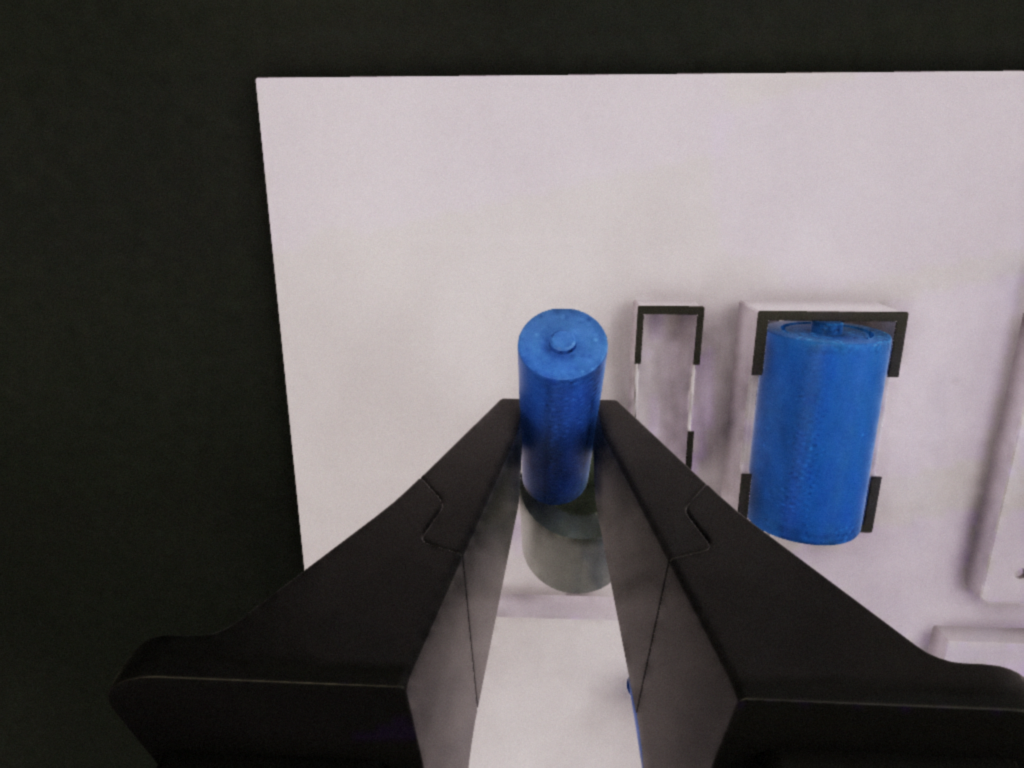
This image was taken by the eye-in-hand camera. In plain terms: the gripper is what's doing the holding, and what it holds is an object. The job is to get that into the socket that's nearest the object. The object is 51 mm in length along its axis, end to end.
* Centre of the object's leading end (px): [554, 476]
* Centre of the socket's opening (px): [579, 484]
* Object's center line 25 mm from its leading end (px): [557, 419]
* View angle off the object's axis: 25°
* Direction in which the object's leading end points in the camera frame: [0.03, 0.55, 0.84]
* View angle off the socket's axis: 31°
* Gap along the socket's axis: 4.1 mm
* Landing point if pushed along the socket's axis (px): [554, 485]
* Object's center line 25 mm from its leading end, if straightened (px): [556, 407]
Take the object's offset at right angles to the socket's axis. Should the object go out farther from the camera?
Yes
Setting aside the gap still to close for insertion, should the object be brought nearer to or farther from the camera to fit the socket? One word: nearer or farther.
farther
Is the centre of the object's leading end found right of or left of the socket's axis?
Left
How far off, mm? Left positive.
5.7 mm
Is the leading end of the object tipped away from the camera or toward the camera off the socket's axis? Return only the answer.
Away
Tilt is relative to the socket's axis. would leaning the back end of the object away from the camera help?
yes
